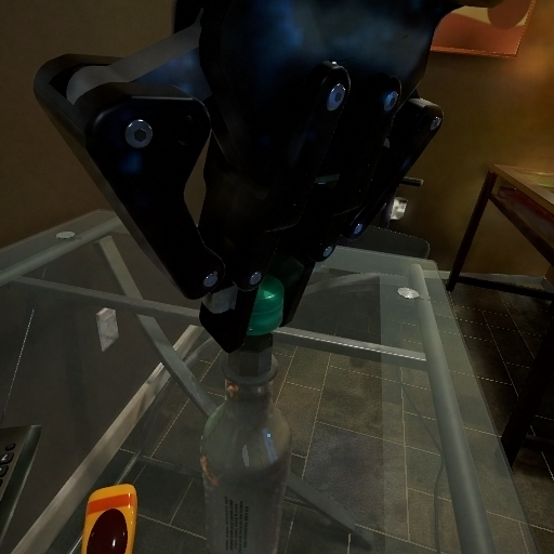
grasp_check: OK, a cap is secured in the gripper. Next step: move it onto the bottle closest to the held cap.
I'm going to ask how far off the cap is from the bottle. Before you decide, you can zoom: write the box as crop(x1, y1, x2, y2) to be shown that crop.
crop(190, 280, 300, 390)
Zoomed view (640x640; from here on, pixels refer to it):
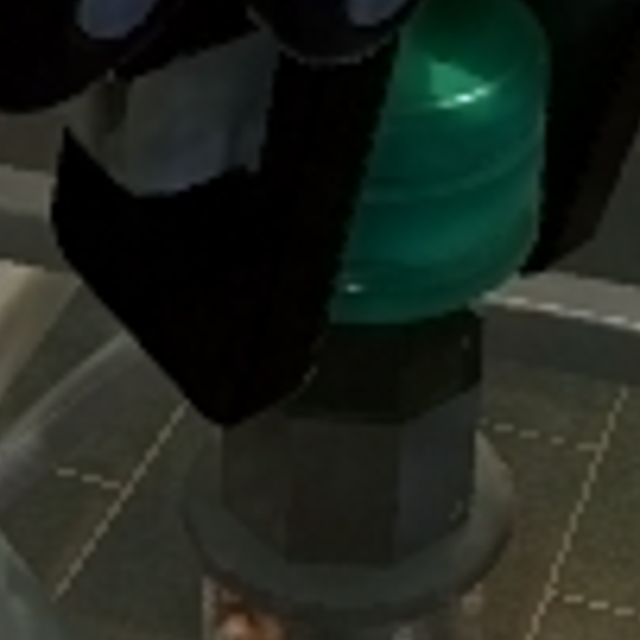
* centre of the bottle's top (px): (356,341)
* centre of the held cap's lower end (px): (365,222)
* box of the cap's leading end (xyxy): [190, 131, 536, 327]
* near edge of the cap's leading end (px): (360,327)
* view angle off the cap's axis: 56°
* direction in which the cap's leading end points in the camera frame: [-0.07, 0.88, 0.46]
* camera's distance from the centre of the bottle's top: 16.5 cm
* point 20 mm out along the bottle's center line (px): (367,116)
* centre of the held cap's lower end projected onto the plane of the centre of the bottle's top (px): (359,327)
